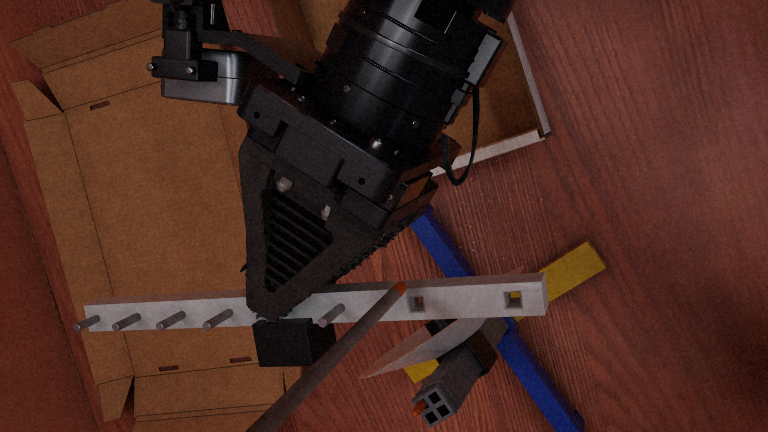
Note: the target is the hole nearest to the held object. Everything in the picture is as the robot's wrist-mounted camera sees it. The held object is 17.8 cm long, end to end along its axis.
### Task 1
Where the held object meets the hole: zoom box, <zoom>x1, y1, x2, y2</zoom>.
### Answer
<zoom>360, 230, 460, 330</zoom>
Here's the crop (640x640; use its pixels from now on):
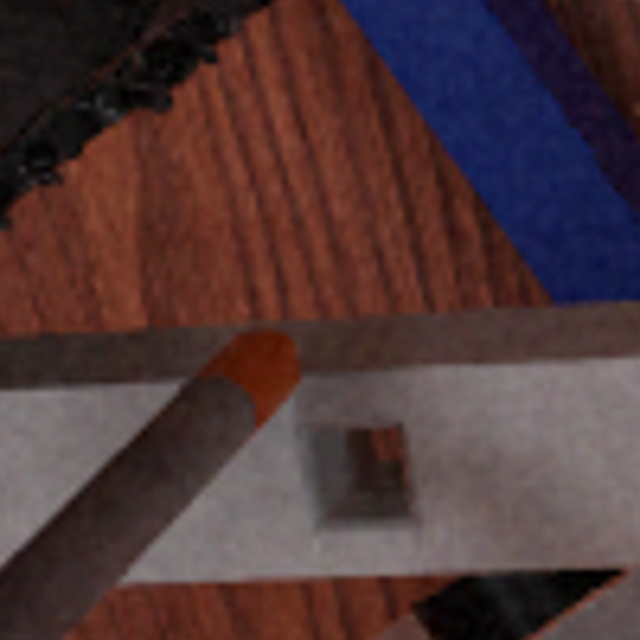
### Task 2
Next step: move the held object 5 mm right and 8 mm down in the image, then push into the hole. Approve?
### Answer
Yes. It's already straight, so go ahead.
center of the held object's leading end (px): (278, 350)
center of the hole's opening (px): (357, 476)
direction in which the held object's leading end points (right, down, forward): [0.30, -0.19, 0.93]
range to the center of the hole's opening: 28.6 cm
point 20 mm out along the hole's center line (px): (266, 570)
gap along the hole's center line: 1 mm
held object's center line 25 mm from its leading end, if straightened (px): (155, 459)
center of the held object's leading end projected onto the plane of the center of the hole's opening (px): (282, 347)
